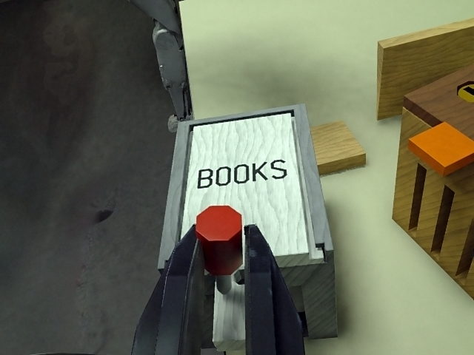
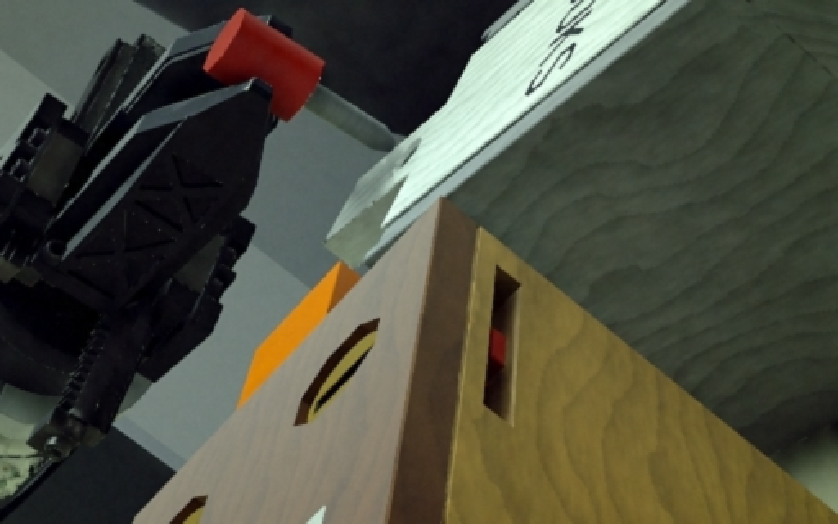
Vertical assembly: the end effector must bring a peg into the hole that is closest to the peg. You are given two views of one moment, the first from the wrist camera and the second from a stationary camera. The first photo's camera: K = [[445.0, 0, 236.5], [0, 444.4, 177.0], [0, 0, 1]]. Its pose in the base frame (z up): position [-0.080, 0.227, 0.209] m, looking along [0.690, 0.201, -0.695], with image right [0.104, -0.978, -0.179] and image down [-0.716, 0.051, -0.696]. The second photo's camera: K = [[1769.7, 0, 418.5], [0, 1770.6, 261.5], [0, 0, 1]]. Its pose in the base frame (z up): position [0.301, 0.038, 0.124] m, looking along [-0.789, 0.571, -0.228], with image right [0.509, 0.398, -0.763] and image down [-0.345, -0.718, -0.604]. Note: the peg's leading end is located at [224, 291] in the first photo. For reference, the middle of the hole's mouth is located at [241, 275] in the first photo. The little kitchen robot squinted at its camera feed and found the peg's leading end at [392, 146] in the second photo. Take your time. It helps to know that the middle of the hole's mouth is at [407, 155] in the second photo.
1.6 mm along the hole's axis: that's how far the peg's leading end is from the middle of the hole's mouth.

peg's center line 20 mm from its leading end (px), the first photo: [222, 262]
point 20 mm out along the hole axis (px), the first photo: [232, 246]
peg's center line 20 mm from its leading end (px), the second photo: [315, 98]
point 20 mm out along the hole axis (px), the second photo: [333, 94]
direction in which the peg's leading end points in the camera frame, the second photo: [0.81, 0.49, 0.33]
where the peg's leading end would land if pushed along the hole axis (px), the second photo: [398, 151]
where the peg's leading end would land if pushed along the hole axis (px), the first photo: [225, 293]

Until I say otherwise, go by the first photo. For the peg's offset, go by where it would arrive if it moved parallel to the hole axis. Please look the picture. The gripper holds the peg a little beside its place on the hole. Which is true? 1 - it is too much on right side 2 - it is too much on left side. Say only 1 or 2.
2

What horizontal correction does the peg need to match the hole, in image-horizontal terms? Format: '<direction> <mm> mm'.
right 9 mm

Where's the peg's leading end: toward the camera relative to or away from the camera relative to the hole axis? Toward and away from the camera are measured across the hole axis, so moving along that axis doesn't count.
toward

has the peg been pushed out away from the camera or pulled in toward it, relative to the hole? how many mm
pulled in toward the camera, 5 mm

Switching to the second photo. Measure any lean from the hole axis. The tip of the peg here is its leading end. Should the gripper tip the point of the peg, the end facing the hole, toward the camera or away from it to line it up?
Toward the camera

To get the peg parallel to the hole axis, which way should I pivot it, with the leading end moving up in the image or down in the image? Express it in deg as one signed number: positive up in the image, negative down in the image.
-6

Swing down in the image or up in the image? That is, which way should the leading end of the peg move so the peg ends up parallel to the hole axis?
down
